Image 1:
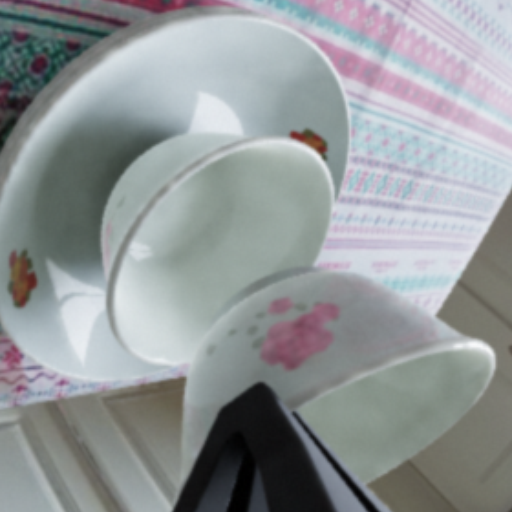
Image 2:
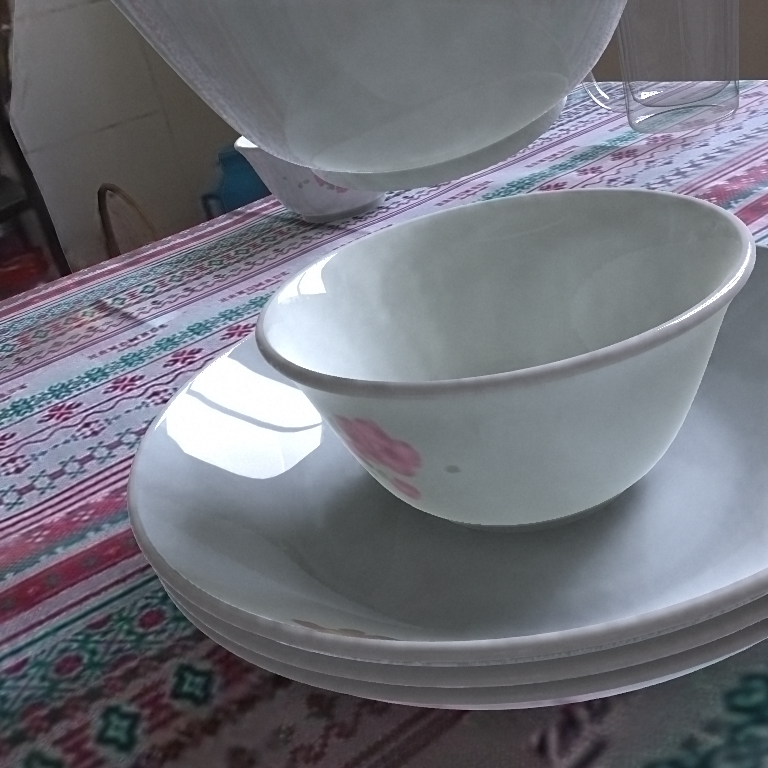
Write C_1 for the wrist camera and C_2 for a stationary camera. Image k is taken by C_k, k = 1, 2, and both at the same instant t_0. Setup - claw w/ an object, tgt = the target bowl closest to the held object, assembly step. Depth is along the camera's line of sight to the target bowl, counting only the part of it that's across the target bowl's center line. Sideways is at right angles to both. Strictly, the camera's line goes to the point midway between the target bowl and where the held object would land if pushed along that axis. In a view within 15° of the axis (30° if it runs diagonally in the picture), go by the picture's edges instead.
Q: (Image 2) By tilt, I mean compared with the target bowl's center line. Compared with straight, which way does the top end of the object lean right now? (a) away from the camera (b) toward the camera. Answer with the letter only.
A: b
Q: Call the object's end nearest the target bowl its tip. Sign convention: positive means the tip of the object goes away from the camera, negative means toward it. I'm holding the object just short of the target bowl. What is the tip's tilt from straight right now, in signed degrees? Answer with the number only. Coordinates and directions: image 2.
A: 15
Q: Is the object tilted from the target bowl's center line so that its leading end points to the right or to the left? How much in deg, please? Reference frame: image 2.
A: right, 2°
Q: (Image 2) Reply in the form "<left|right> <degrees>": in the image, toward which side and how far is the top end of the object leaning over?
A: left 2
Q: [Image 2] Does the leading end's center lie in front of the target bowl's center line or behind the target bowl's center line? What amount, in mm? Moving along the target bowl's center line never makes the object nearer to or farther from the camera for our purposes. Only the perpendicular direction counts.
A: in front, 4 mm
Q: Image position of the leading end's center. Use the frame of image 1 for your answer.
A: [277, 319]
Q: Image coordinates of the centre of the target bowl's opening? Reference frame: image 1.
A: [233, 262]
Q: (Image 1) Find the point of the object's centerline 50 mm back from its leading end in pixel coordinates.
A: [340, 442]
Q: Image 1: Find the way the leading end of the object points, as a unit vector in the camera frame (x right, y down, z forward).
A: [-0.37, -0.72, 0.58]
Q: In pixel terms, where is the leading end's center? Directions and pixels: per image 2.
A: [432, 116]
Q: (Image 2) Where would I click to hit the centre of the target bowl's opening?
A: [492, 268]
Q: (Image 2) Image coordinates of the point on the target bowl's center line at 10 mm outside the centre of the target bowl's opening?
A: [484, 225]
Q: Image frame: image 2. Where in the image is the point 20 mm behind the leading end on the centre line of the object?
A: [408, 18]
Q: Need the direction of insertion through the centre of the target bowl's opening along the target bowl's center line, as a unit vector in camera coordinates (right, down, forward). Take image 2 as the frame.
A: [0.23, 0.87, 0.44]
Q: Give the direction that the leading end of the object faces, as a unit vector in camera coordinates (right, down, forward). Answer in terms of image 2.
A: [0.26, 0.71, 0.66]
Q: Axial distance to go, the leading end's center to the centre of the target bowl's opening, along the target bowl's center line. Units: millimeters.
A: 36 mm
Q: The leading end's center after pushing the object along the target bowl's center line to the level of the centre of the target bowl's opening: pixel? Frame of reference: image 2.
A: [465, 280]
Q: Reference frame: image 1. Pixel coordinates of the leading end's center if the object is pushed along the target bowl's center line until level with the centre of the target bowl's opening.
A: [220, 261]
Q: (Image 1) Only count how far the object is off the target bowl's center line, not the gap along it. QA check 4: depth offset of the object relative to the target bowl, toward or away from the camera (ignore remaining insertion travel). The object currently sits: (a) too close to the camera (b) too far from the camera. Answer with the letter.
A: a
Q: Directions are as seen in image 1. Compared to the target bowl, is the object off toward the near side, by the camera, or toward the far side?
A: Toward the near side, 6 mm.
